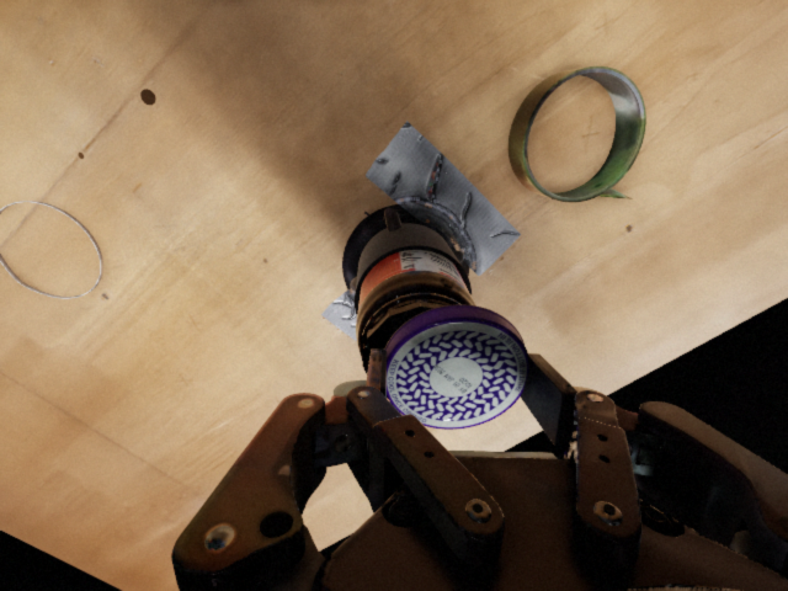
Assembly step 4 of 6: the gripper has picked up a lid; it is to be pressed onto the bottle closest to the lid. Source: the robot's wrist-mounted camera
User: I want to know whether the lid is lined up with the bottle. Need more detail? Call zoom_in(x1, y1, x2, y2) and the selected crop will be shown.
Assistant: zoom_in(270, 180, 540, 450)
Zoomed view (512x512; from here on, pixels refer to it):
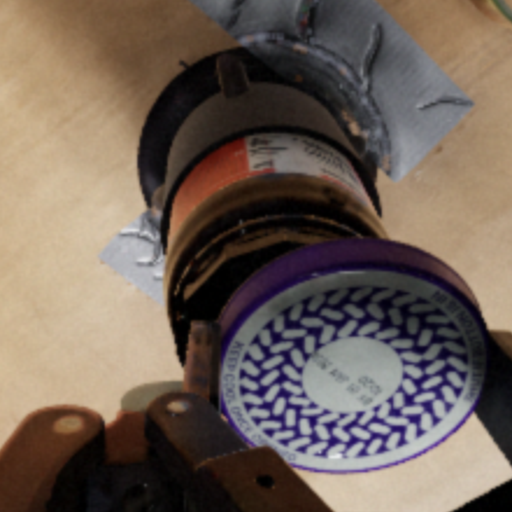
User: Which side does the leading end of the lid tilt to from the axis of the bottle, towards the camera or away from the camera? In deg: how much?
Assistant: 4.7° towards
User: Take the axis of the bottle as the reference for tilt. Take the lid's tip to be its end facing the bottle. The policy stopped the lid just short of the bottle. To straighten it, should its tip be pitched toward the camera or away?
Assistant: Its tip should be pitched away from the camera.
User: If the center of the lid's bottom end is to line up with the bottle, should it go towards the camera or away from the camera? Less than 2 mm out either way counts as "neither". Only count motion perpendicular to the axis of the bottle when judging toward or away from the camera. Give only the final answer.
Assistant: neither
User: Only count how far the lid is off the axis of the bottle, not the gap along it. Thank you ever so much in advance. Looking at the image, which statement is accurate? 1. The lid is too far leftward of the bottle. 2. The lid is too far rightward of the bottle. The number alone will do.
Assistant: 2
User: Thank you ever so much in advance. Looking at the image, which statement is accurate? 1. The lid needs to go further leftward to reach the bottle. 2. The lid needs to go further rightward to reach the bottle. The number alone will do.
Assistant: 1
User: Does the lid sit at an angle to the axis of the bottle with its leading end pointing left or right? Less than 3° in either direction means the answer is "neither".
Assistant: neither
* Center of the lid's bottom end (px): (346, 352)
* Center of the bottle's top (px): (290, 344)
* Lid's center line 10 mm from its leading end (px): (353, 380)
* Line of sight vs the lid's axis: 41.4°
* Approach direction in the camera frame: [-0.02, -0.41, 0.91]
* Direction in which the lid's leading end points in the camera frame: [-0.01, -0.49, 0.87]
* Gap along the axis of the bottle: 9.2 mm
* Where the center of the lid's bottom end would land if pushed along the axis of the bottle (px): (340, 331)
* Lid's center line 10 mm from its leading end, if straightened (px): (353, 377)
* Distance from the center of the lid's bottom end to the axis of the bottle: 13.5 mm
